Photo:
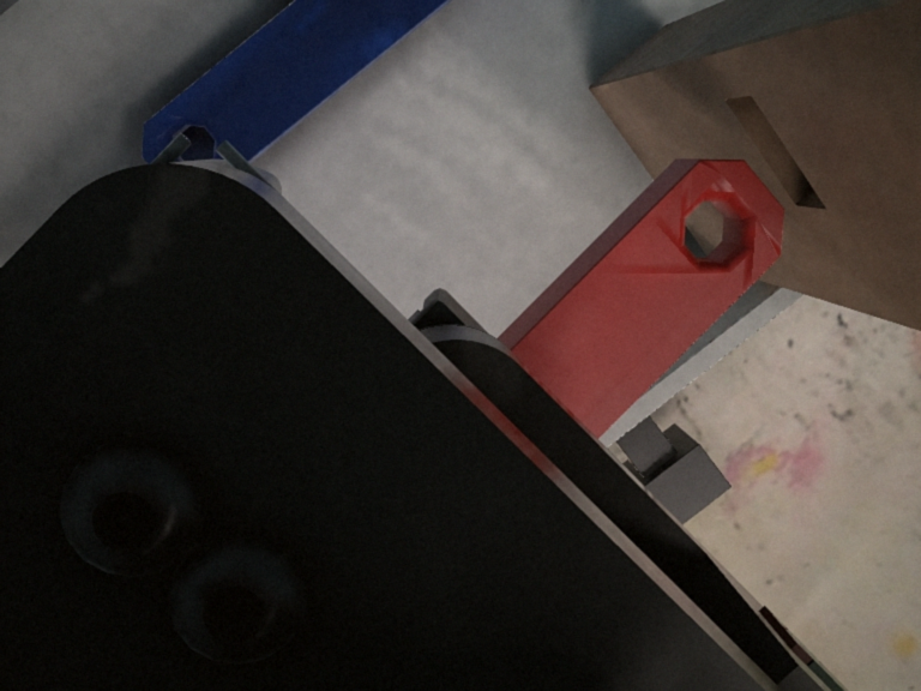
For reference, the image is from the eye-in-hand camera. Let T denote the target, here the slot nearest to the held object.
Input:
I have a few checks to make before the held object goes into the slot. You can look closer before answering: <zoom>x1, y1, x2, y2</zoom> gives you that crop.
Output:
<zoom>410, 50, 870, 510</zoom>
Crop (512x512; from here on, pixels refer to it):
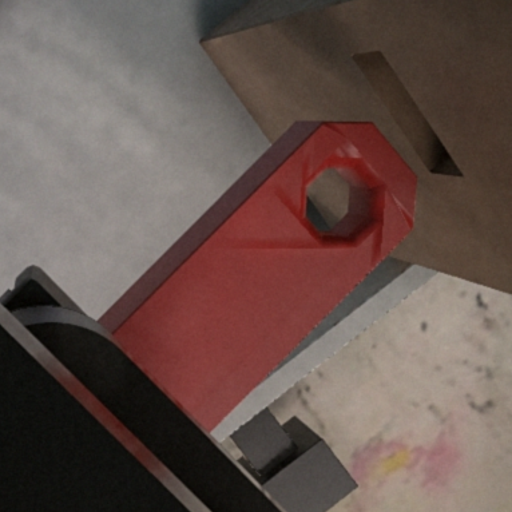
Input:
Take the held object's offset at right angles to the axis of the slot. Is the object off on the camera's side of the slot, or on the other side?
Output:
the camera's side
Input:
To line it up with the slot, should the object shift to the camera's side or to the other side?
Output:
the other side
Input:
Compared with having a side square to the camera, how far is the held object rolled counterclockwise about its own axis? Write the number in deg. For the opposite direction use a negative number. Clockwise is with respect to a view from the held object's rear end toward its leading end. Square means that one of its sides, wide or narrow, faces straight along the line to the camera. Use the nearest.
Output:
-21
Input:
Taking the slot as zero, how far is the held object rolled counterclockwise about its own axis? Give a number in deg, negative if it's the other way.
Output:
-3
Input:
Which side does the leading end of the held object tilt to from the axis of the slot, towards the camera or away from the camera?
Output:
away
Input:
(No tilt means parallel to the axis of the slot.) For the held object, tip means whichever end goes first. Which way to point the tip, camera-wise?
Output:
Toward the camera.
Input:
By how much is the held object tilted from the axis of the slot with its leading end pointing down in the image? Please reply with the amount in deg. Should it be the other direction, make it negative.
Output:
-7
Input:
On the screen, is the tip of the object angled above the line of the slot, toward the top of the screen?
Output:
Yes
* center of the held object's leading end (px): [379, 148]
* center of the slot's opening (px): [406, 114]
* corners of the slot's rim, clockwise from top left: [350, 54], [380, 50], [464, 177], [430, 173]
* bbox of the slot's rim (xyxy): [350, 50, 464, 177]
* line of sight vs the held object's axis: 71°
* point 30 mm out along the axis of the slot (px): [239, 246]
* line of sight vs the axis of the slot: 71°
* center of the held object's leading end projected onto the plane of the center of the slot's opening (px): [424, 113]
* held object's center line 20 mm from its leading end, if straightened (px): [263, 239]
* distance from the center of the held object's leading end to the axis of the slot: 5.9 mm
